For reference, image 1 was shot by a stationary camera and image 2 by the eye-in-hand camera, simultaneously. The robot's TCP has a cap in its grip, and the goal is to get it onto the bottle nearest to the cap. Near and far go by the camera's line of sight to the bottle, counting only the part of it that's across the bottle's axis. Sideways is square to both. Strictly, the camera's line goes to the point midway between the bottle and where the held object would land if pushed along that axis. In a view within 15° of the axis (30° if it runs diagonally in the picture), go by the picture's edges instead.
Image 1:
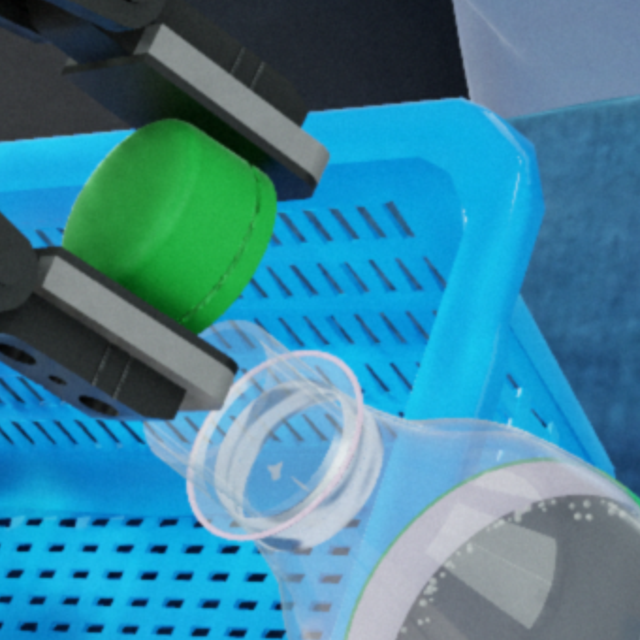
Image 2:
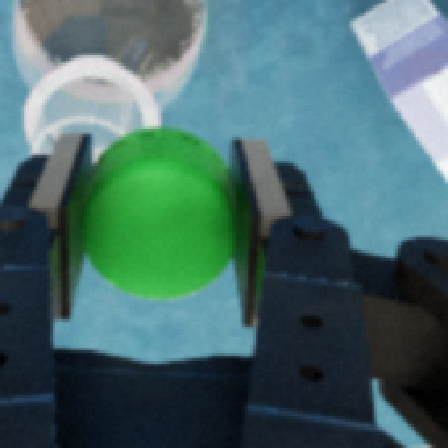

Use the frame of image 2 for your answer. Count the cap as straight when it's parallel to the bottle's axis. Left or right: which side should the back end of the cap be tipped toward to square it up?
Right
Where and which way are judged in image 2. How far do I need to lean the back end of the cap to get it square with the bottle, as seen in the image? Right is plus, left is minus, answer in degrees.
2°
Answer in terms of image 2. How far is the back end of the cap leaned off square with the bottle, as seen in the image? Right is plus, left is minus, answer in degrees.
-2°
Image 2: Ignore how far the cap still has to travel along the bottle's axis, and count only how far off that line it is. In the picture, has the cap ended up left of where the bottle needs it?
No
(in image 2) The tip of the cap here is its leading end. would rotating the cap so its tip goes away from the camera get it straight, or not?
no
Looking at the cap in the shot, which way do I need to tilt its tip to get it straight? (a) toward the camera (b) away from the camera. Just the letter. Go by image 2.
a
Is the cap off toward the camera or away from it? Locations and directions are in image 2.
toward
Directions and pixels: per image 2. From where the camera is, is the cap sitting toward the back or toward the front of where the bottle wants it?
front
